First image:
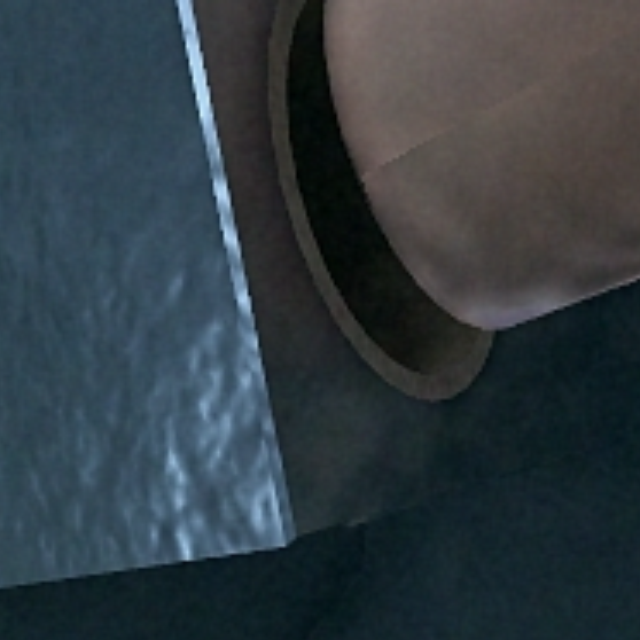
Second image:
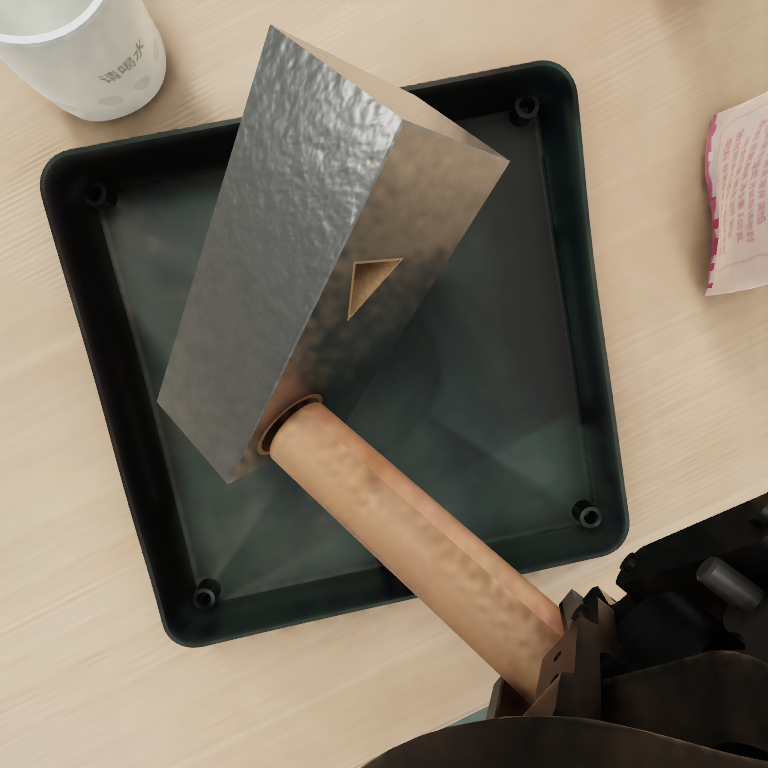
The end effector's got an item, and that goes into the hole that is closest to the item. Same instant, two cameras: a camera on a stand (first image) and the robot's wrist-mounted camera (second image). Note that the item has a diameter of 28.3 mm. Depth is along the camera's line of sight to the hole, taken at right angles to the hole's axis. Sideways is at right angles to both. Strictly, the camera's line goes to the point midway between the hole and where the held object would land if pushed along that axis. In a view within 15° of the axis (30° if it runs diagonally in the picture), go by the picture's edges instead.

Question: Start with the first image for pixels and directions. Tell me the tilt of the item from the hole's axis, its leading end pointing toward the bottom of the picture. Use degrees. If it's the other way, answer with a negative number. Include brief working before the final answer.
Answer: Leading end at (433, 143)
10 mm back along its center line: (566, 72)
If it were straight, that would be at (568, 85)
The difference has a component of 13.3 px toward the top of the picture
At about 16.33 px/mm, that's 13.3 / 16.33 = 0.8 mm
Its back end leans asin(0.8 / 10) = 5° that way, so its leading end points toward the bottom of the picture
So: +5

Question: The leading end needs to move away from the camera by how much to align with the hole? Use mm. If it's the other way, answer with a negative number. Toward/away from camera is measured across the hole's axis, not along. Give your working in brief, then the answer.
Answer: The first image: leading end at (433, 143), hole at (403, 183)
The second image: leading end at (296, 429), hole at (291, 424)
Let g be the gap along the axis, d the offset away from the first image's camera, and s the offset downward in the first image
s ≈ -1.8 mm
In the first image it looks 2.8 mm out along the axis: 0.9 g + 0.44 d + 0.01 s = 2.8
In the second image it looks 0.1 mm across the axis (right is positive): 0.87 d - 0.49 s = 0.1
Solving: g = 3.6 mm, d = -0.9 mm
So: +0.9

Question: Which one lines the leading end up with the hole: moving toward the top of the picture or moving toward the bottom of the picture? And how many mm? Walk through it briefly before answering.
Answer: Leading end at (433, 143), hole at (403, 183)
Gap along the axis ≈ 3.5 mm
Pushed straight in, it lands at (390, 161)
Its miss has a component of 25.1 px toward the top of the picture
Scale that way ≈ 14.1 px/mm
Offset = 25.1 / 14.1 = 1.8 mm
So: down, 1.8 mm

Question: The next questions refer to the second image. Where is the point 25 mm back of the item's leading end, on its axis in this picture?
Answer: (341, 471)

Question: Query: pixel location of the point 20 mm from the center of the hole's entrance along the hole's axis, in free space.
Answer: (324, 460)

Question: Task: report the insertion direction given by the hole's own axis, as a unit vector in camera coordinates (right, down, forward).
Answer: [-0.70, -0.66, 0.26]

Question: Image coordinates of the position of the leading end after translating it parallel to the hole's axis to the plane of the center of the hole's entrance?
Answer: (290, 423)

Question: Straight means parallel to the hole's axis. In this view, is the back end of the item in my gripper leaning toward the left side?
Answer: No
